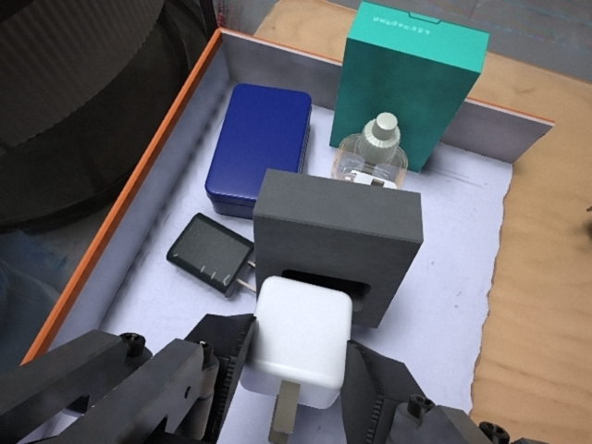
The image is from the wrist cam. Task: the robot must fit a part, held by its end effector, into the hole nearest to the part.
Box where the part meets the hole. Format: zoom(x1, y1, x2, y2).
zoom(150, 134, 460, 444)
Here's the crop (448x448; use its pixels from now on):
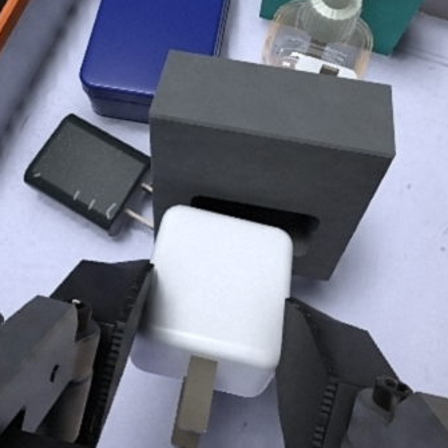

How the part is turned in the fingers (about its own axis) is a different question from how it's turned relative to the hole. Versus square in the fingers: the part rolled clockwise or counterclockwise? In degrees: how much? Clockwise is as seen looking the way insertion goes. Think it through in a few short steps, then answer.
Across its leading end, its midline runs from [169, 222] to [279, 248]
Square in the fingers, that would run from [170, 221] to [279, 249]
So it's rolled about 0°
Answer: 0°

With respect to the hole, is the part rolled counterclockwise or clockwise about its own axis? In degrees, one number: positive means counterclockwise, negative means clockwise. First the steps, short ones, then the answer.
Across its leading end, its midline runs from [169, 222] to [279, 248]
Matched to the hole, that would run from [169, 224] to [280, 246]
So it's rolled about 5° clockwise
Answer: -5

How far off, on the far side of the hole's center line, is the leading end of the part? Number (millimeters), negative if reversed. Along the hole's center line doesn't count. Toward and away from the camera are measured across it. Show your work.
Leading end at [224, 235], hole at [250, 227]
Gap along the axis ≈ 7.0 mm
Pushed straight in, it lands at [228, 214]
Its miss has a component of 9.3 px towards the camera
Scale that way ≈ 1.78 px/mm
Offset = 9.3 / 1.78 = 5.2 mm
Answer: -5.2

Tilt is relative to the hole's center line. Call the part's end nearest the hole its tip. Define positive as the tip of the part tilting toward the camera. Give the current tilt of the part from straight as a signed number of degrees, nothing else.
-6

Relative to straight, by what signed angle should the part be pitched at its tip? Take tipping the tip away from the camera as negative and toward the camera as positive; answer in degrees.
+6°

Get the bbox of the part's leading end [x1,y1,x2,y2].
[166, 198, 290, 268]

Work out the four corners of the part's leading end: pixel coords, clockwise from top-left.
[174, 198], [290, 226], [270, 268], [166, 243]

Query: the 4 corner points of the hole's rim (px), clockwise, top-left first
[190, 193], [322, 217], [305, 257], [188, 236]

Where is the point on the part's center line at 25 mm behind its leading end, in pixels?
[209, 318]

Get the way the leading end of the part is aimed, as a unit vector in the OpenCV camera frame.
[0.17, -0.67, 0.72]

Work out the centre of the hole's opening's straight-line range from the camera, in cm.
16.2 cm

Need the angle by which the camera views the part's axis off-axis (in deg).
55

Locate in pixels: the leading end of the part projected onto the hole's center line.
[248, 248]

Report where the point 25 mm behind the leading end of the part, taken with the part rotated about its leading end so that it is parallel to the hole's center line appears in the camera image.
[209, 322]
